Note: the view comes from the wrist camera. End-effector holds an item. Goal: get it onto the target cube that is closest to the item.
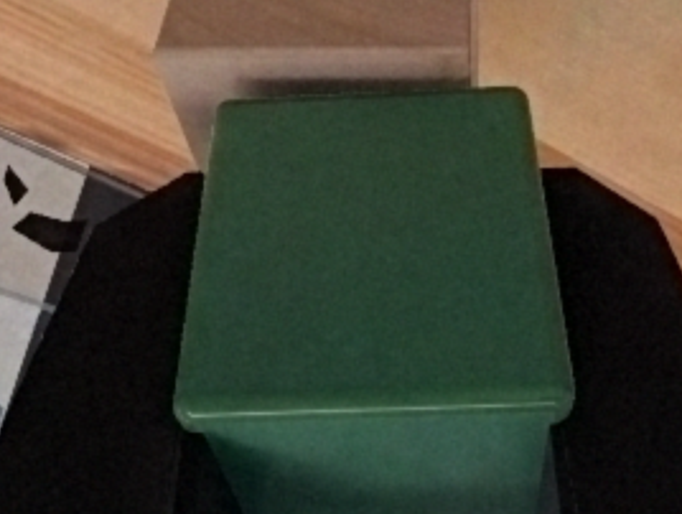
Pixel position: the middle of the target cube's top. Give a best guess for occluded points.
(327, 146)

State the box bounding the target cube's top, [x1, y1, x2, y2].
[148, 55, 478, 223]

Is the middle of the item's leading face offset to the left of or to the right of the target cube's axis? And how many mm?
5.6 mm right

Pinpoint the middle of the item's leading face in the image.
(379, 176)

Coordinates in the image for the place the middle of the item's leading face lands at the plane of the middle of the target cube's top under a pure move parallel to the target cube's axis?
(380, 162)

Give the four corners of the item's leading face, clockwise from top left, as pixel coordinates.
(213, 94), (527, 78), (516, 244), (259, 255)

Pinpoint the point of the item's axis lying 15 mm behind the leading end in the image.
(381, 320)

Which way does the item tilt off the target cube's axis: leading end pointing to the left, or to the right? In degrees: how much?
5° left

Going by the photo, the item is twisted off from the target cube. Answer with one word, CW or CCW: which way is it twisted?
CW

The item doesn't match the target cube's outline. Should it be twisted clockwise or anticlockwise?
anticlockwise

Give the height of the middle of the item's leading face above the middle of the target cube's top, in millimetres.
1.7

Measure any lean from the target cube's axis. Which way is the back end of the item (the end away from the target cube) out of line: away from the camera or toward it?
Toward it

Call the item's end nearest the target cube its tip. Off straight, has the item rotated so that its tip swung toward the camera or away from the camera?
Away from the camera

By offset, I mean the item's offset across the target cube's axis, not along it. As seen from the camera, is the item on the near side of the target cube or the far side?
far

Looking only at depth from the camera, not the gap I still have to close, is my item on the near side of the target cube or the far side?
It's on the far side.

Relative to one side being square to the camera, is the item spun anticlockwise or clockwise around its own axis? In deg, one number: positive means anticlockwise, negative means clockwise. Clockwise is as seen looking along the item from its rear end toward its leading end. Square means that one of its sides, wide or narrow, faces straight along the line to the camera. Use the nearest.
3
